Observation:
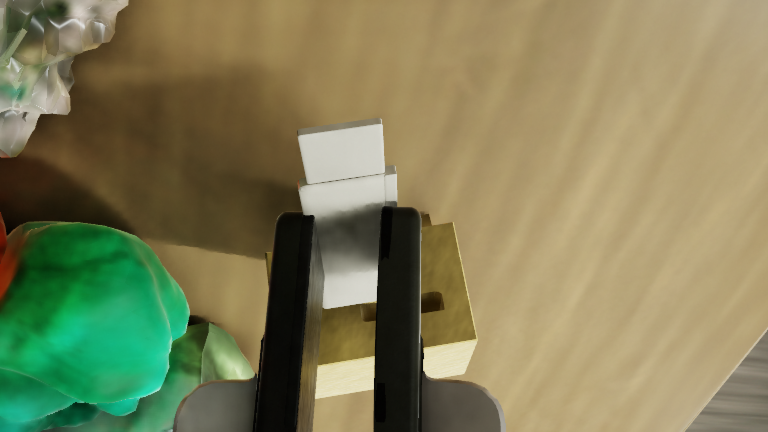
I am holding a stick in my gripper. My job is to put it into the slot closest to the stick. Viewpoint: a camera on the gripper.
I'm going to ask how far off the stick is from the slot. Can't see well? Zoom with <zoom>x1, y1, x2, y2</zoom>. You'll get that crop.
<zoom>240, 140, 510, 410</zoom>
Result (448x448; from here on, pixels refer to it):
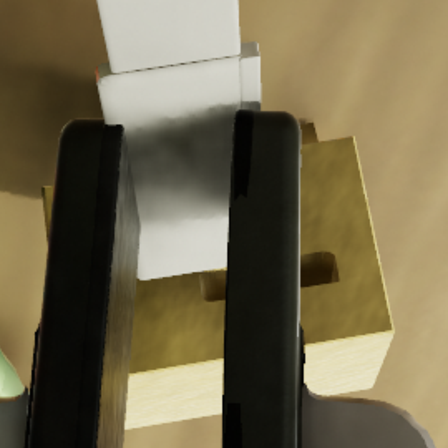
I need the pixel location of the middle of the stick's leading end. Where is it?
[198, 265]
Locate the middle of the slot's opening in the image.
[268, 276]
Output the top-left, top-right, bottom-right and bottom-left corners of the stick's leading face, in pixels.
[135, 267], [259, 248], [262, 264], [137, 283]
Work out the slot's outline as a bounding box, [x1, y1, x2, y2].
[198, 249, 340, 304]
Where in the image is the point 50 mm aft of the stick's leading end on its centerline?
[171, 18]
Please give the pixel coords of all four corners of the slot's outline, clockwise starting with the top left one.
[198, 271], [333, 249], [340, 281], [203, 304]
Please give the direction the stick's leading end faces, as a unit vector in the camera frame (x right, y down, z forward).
[0.02, 0.53, 0.85]
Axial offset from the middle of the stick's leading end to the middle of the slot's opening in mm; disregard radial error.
Hard to tell when looking along the axis: probably 0 to 17 mm. A side view would settle it.
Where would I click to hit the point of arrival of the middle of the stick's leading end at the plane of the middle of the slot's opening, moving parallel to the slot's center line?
[202, 277]
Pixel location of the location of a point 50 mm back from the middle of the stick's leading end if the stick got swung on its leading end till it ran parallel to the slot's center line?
[160, 120]
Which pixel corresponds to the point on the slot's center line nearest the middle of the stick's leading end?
[268, 264]
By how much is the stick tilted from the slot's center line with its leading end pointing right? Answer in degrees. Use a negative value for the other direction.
-0.8
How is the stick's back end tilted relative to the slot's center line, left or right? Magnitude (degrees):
Right, 0.8°
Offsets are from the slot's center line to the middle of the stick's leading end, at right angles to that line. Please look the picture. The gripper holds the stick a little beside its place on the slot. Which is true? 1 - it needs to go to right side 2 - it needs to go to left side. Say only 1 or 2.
1
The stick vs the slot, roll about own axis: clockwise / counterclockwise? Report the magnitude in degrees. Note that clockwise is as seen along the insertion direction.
Counterclockwise, 0.4°
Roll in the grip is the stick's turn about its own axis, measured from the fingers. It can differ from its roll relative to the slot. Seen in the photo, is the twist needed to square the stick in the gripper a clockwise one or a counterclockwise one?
It's a clockwise twist.
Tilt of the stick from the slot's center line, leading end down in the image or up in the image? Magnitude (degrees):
Down, 11.5°
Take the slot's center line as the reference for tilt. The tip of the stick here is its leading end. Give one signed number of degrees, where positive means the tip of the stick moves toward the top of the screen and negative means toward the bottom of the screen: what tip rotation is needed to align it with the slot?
11.5
